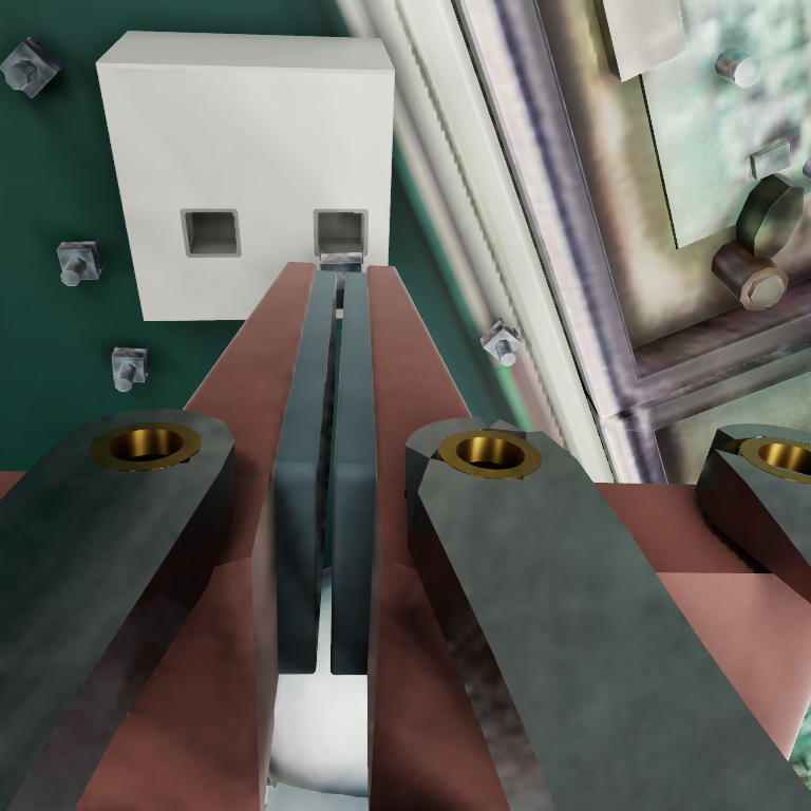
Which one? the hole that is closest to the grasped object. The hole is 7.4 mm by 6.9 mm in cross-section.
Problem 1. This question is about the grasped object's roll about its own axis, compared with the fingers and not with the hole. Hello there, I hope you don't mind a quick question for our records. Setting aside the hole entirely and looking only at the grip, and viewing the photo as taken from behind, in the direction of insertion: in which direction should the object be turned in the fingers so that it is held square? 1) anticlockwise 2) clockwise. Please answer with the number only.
2
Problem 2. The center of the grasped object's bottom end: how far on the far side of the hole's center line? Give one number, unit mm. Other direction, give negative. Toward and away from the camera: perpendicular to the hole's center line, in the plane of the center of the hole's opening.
2.2
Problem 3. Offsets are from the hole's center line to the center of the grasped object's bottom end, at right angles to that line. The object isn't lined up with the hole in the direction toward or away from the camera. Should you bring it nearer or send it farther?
Nearer
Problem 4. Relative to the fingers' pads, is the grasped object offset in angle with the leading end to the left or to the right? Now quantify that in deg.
1.6° right
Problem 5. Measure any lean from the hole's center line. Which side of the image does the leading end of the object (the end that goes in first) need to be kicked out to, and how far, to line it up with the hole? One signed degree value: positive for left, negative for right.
5.2°
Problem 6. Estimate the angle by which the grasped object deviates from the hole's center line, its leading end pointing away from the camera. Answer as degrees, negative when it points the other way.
0.7
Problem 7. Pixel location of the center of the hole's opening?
(341, 233)
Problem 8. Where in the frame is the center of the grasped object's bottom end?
(343, 267)
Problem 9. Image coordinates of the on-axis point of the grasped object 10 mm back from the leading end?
(340, 297)
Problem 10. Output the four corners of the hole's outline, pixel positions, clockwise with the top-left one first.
(317, 212), (364, 212), (363, 253), (318, 253)
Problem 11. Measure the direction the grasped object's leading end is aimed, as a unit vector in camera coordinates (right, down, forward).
[-0.02, -0.59, 0.81]
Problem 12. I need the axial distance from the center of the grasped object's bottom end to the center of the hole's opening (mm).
7.6
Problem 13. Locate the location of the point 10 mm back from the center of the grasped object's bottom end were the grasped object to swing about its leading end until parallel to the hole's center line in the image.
(346, 297)
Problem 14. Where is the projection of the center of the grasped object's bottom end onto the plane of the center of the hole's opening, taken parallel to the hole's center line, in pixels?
(341, 246)
